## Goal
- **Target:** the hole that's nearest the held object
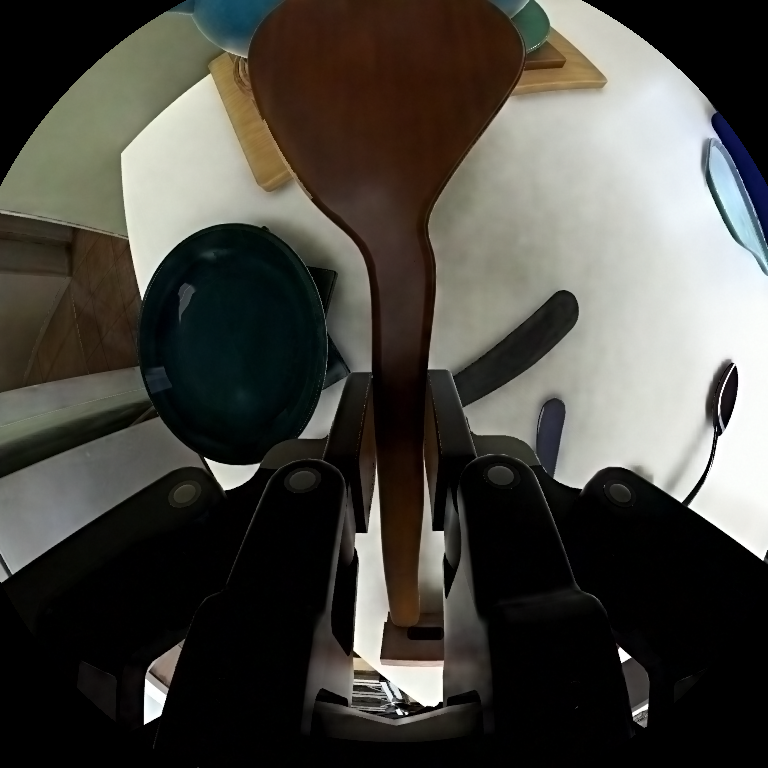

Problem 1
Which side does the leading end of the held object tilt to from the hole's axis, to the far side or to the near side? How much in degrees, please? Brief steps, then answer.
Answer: Leading end at (405, 623)
50 mm back along its center line: (405, 597)
If it were straight, that would be at (406, 597)
The difference has a component of 0.5 px to the near side
At about 1.52 px/mm, that's 0.5 / 1.52 = 0.3 mm
Its rear end leans asin(0.3 / 50) = 0° that way
Final answer: 0°

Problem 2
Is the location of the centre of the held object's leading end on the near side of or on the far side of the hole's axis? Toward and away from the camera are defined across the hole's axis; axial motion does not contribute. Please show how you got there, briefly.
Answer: Leading end at (405, 623), hole at (425, 633)
Gap along the axis ≈ 0.4 mm
Pushed straight in, it lands at (405, 623)
Its miss has a component of 7.8 px to the far side
Scale that way ≈ 1.26 px/mm
Offset = 7.8 / 1.26 = 6.2 mm
Final answer: Far side

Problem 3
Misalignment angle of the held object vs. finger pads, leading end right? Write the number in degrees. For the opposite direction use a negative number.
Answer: 1

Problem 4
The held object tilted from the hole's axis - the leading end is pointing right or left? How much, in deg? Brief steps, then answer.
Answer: Leading end at (405, 623)
50 mm back along its center line: (405, 597)
If it were straight, that would be at (406, 597)
The difference has a component of 0.6 px left
At about 1.79 px/mm, that's 0.6 / 1.79 = 0.3 mm
Its rear end leans asin(0.3 / 50) = 0° that way
Final answer: 0°
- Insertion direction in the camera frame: [0.04, 0.90, 0.43]
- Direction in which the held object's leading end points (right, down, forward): [0.05, 0.90, 0.43]
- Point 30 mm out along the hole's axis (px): (429, 620)
